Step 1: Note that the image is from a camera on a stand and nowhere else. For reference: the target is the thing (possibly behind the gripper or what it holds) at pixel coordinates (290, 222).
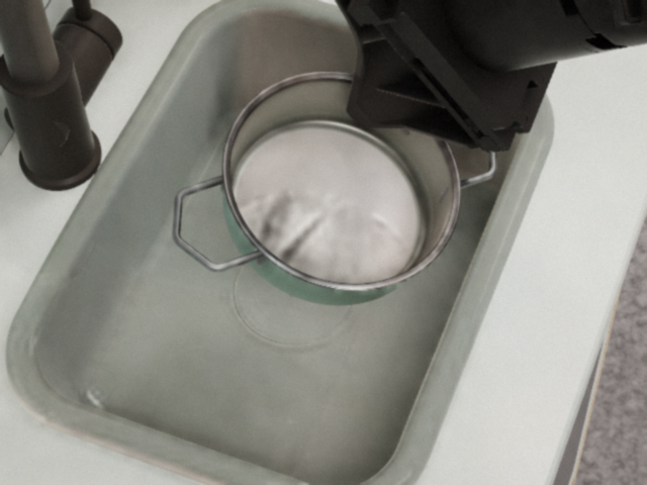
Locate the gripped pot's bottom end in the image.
[327, 211]
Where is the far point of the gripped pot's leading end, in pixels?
[322, 121]
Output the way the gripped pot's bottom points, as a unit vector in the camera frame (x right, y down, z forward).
[-0.22, 0.43, 0.88]
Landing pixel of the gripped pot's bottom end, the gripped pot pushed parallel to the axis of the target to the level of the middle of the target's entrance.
[328, 240]
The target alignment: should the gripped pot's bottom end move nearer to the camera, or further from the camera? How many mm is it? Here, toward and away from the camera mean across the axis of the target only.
further, 10.9 mm
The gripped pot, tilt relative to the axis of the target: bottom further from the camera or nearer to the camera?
further
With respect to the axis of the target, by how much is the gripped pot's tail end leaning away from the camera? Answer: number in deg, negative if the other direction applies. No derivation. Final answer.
-7.6
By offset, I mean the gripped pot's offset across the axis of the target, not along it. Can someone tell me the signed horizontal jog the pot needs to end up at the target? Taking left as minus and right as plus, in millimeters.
-15.8 mm
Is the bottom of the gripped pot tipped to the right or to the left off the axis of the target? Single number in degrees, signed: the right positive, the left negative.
-14.0
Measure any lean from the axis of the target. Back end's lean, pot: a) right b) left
a
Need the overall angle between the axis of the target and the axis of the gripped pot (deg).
15.8°
